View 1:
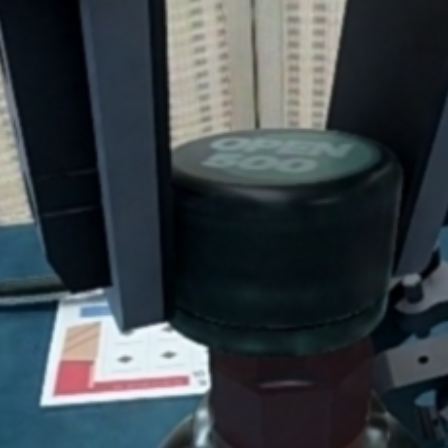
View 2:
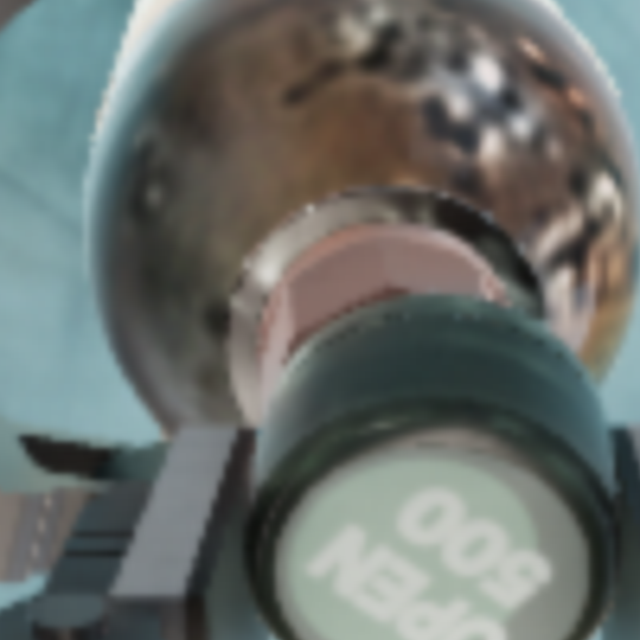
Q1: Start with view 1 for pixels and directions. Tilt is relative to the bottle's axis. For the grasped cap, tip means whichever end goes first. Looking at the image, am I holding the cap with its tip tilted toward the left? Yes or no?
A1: Yes
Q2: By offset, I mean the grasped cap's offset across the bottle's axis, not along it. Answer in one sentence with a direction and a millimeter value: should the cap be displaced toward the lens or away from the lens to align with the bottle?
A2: It should be displaced 1.0 mm away from the lens.
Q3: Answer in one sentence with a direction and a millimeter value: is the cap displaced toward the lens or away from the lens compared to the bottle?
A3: It is displaced 1.0 mm toward the lens.
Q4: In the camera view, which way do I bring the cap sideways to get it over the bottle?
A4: To the right
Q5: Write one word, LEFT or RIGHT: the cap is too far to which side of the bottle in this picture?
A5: LEFT
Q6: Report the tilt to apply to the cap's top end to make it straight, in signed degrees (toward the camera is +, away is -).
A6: +10°
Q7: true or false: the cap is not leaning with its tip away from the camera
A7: true
